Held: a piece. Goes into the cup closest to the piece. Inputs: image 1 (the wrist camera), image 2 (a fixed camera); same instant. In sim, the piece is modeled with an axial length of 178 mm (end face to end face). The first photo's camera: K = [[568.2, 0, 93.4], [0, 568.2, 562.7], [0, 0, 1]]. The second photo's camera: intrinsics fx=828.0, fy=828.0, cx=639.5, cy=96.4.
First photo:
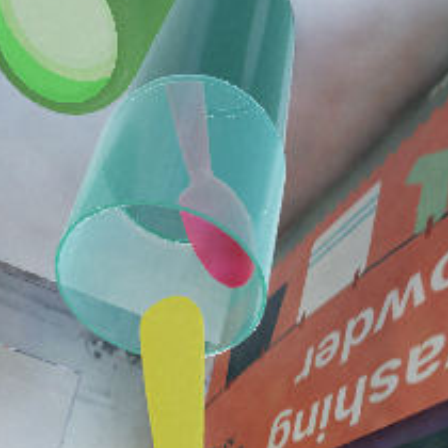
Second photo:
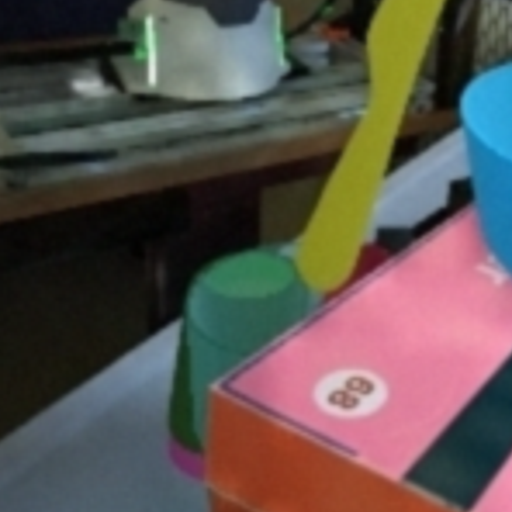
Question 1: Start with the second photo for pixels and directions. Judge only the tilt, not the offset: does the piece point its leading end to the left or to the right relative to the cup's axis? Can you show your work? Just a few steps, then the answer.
Leading end at (317, 291)
50 mm back along its center line: (355, 188)
If it were straight, that would be at (323, 189)
The difference has a component of 31.7 px to the right
At about 2.51 px/mm, that's 31.7 / 2.51 = 12.6 mm
Its back end leans asin(12.6 / 50) = 15° that way, so its leading end points to the left
Final answer: Left
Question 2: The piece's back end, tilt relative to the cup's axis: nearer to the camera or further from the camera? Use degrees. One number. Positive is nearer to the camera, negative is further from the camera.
-6
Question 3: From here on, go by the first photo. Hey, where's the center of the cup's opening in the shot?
(157, 293)
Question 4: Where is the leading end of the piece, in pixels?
(174, 297)
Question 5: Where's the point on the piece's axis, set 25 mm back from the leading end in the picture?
(175, 343)
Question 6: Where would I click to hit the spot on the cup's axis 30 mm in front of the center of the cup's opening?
(140, 355)
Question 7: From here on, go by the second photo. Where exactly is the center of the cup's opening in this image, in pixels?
(299, 294)
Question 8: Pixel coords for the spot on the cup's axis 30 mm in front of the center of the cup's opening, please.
(301, 234)
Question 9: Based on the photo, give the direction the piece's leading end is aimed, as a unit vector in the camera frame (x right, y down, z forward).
[-0.37, 0.92, 0.14]
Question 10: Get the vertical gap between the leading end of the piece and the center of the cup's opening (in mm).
2.0
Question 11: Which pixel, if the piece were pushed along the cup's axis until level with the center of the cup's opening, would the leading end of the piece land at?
(317, 295)
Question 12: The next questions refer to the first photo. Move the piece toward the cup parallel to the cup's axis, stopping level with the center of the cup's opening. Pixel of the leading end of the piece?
(175, 293)
